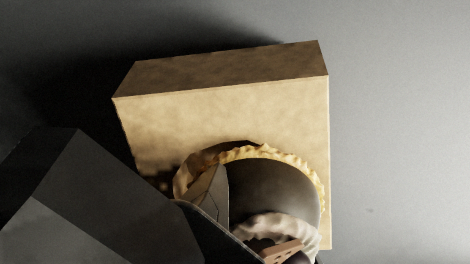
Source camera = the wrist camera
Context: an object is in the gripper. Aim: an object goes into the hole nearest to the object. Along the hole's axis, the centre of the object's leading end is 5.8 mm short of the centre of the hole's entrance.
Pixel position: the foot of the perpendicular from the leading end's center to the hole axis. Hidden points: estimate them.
(237, 203)
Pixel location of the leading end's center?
(255, 197)
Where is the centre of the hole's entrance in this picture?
(238, 194)
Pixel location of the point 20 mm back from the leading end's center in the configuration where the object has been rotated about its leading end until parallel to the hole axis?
(254, 229)
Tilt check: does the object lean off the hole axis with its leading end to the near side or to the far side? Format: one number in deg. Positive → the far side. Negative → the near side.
1.3
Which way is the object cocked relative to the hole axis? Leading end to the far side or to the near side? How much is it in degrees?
1.3° to the far side
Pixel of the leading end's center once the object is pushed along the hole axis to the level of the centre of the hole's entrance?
(255, 189)
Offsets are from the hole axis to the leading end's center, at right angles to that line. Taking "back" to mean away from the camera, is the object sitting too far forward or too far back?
too far forward
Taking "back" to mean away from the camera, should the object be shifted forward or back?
back
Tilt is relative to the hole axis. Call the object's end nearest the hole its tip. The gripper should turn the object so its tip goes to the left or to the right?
So the tip goes to the right.
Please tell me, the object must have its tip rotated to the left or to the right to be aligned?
To the right.
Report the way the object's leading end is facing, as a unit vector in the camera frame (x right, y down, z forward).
[0.02, -0.54, 0.84]
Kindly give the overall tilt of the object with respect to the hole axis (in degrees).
2.5
